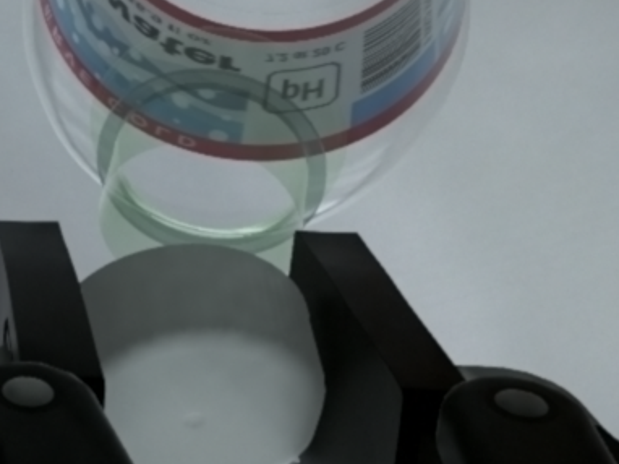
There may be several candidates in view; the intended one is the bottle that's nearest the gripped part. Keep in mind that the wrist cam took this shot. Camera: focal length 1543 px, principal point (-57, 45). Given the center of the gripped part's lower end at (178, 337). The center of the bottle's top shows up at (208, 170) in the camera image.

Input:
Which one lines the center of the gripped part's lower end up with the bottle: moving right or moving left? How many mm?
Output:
0.3 mm left
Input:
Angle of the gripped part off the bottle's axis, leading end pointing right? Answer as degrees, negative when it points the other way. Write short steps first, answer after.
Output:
Leading end at (178, 337)
10 mm back along its center line: (192, 412)
If it were straight, that would be at (164, 405)
The difference has a component of 28.2 px right
At about 10.11 px/mm, that's 28.2 / 10.11 = 2.8 mm
Its rear end leans asin(2.8 / 10) = 16° that way, so its leading end points left
So: -16
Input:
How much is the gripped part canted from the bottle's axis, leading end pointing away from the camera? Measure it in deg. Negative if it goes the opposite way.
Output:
-3
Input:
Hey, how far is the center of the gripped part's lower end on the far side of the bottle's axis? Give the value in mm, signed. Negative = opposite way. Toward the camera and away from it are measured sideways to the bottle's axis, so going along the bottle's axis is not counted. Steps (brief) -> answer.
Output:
Leading end at (178, 337), bottle at (208, 170)
Gap along the axis ≈ 32.7 mm
Pushed straight on, it lands at (214, 155)
Its miss has a component of 15.6 px towards the camera
Scale that way ≈ 6.46 px/mm
Offset = 15.6 / 6.46 = 2.4 mm
So: -2.4
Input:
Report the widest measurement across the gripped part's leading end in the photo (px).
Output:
261
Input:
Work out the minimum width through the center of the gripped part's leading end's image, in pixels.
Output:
176
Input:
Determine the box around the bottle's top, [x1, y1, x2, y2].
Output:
[95, 74, 326, 258]
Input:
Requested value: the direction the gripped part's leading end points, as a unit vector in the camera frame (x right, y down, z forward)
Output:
[-0.02, -0.60, 0.80]
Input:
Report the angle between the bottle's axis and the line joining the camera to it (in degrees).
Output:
37
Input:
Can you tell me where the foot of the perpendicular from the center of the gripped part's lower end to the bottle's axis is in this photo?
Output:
(172, 352)
